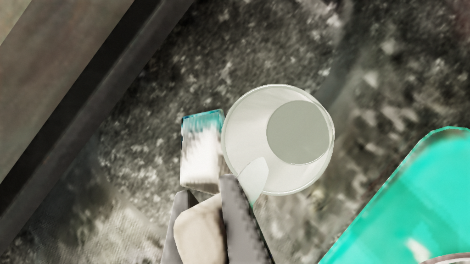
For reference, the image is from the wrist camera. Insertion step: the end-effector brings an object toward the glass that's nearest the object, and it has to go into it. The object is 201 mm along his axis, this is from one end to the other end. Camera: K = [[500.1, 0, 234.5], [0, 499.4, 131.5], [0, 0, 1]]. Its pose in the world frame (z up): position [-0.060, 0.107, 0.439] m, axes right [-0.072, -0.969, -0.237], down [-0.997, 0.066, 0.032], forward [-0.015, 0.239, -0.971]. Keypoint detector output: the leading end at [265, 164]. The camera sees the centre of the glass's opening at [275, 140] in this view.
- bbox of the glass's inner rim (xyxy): [225, 87, 329, 192]
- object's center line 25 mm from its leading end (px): [262, 166]
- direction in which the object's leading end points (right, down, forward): [0.13, 0.01, 0.99]

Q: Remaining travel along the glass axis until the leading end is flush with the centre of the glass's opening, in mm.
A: Unclear from nearly end-on: about 0 to 15 mm. A look from the side would help.
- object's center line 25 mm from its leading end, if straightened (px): [257, 168]
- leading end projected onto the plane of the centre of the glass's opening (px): [266, 164]

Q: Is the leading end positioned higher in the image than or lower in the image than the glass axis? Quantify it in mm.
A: 14 mm lower

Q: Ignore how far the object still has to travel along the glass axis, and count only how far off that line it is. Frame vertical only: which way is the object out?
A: Toward the bottom

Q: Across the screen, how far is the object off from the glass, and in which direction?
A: 6 mm to the left

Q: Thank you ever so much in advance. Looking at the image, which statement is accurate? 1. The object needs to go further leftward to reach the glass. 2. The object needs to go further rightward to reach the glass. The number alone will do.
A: 2

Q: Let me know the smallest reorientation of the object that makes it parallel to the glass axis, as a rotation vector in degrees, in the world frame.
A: [-6, -2, 0]

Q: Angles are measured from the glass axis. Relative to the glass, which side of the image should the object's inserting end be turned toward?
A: Right

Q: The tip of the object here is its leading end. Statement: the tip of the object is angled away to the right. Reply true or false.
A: false

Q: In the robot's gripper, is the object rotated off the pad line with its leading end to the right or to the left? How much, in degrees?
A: 2° right

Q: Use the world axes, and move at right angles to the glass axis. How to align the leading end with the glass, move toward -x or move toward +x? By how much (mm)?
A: 14 mm +x

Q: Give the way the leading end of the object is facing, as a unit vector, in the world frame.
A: [-0.04, 0.11, -0.99]

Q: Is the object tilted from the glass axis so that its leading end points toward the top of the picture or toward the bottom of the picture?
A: down

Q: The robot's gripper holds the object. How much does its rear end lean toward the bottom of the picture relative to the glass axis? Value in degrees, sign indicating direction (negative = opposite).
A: -2
